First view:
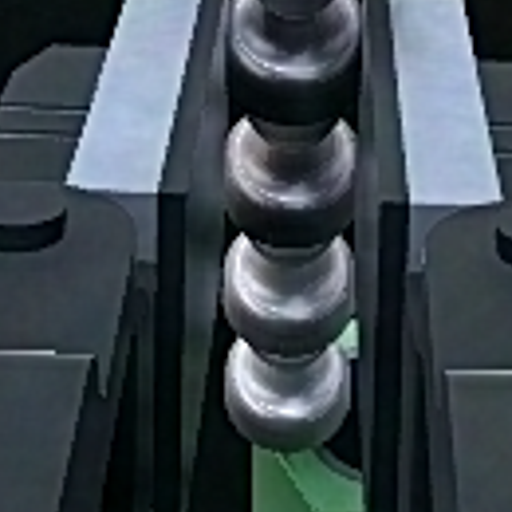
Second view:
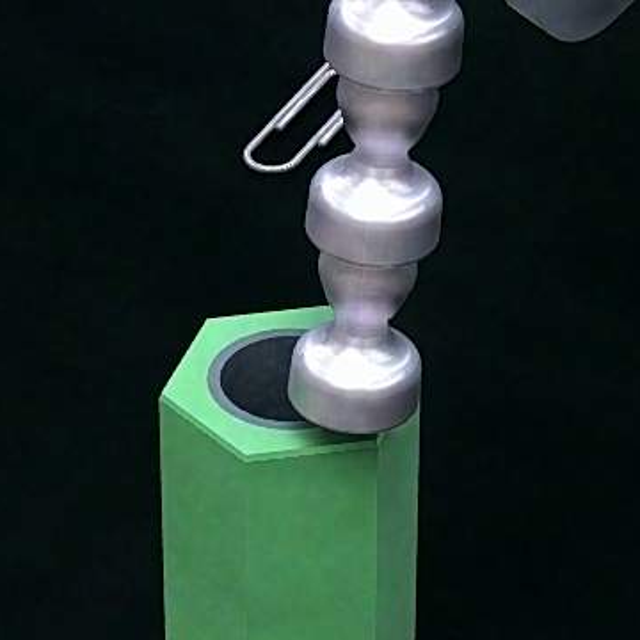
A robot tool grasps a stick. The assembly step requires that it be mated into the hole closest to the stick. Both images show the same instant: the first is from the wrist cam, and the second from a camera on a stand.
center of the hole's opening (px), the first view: (380, 413)
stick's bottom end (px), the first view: (287, 395)
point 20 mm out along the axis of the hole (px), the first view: (389, 266)
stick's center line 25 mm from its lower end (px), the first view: (290, 236)
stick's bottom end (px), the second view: (352, 399)
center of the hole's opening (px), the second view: (290, 378)
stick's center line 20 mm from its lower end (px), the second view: (376, 189)
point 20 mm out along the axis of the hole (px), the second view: (289, 180)
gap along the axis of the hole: 2.5 mm
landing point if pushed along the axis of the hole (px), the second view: (352, 424)
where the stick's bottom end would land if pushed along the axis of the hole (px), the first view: (287, 412)

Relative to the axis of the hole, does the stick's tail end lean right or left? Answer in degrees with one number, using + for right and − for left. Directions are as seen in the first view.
0

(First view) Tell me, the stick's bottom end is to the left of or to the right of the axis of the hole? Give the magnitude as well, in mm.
8.0 mm left

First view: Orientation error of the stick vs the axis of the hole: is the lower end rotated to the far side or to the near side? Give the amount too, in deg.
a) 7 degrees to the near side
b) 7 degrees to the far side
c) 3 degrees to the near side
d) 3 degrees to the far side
b

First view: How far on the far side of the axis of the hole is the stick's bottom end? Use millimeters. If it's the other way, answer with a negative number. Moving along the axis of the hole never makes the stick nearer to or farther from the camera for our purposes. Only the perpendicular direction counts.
-0.5

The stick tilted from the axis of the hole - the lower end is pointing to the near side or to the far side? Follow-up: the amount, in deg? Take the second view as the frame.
4 degrees to the near side

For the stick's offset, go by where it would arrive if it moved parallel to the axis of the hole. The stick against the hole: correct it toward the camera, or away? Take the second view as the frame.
away
